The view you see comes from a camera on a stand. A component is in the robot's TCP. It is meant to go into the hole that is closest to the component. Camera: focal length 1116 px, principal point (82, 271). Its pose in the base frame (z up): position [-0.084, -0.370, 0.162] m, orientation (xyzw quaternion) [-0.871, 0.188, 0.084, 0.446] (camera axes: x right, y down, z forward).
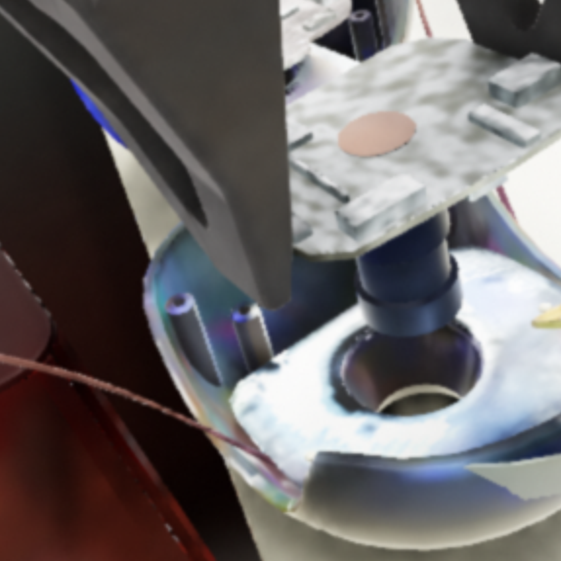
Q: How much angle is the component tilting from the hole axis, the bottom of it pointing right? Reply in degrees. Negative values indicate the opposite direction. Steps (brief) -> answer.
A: Bottom at (411, 304)
30 mm back along its center line: (380, 152)
If it were straight, that would be at (382, 154)
The difference has a component of 1.9 px left
At about 7.13 px/mm, that's 1.9 / 7.13 = 0.3 mm
Its tail end leans asin(0.3 / 30) = 1° that way, so its bottom points right
Answer: 1
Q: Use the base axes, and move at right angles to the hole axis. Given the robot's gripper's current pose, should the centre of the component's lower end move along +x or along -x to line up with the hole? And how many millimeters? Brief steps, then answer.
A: Move right ≈ -1.9 mm, along [0.93, -0.36, 0.00]
Move to the far side ≈ 3.0 mm, along [0.36, 0.93, 0.00]
x: -1.9 × 0.93 + 3.0 × 0.36 = -0.7 mm
Answer: 0.7 mm -x
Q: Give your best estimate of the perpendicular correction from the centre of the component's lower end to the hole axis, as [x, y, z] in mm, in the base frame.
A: [-0.7, 3.5, 0.0]
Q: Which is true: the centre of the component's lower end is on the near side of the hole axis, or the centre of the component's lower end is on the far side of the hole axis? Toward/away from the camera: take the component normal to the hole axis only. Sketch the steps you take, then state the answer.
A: Bottom at (411, 304), hole at (411, 363)
Gap along the axis ≈ 16.2 mm
Pushed straight in, it lands at (424, 373)
Its miss has a component of 12.5 px to the near side
Scale that way ≈ 4.2 px/mm
Offset = 12.5 / 4.2 = 3.0 mm
Answer: Near side
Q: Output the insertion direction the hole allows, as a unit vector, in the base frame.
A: [0.00, 0.00, -1.00]
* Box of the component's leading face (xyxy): [361, 271, 463, 338]
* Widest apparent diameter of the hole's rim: 144 px
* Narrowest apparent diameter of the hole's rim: 99 px
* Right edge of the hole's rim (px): (483, 351)
